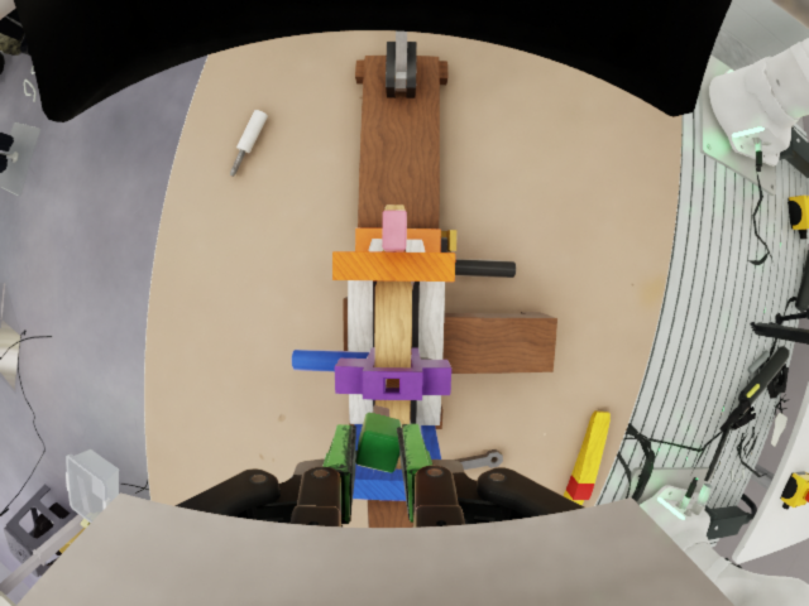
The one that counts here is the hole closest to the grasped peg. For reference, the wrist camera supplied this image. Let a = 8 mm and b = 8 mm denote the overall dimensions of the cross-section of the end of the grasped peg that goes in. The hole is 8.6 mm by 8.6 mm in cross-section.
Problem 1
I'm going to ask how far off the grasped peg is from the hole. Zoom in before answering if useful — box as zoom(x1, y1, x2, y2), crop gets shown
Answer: zoom(330, 330, 460, 460)
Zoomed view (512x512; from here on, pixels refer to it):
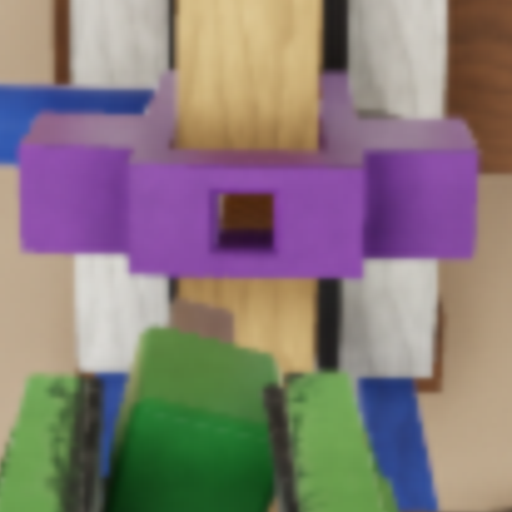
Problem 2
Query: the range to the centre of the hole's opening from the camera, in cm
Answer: 22.6 cm
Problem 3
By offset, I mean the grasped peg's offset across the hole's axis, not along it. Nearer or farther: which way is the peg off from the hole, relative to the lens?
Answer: Farther
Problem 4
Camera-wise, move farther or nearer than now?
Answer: Nearer
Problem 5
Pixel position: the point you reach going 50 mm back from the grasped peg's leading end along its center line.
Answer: x=194, y=480
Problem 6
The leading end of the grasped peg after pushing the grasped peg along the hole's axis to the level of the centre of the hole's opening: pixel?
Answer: x=209, y=241
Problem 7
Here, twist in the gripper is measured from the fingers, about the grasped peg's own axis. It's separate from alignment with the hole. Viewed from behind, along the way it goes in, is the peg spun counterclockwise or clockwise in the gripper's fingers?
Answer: clockwise
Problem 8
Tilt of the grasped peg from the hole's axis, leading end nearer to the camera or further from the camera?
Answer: further
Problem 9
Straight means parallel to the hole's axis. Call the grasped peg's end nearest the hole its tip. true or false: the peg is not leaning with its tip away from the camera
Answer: false
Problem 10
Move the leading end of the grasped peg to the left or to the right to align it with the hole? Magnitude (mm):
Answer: right, 5.1 mm
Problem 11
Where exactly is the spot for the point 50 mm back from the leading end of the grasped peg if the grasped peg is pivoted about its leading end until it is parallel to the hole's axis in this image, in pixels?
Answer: x=167, y=504
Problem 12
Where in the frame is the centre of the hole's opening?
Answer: x=245, y=222
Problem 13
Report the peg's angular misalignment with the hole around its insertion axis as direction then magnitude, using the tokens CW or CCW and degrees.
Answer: CW 15
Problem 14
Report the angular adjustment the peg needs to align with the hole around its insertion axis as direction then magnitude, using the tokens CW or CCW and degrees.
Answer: CCW 15
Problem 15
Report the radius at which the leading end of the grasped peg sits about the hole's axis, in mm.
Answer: 6.2 mm
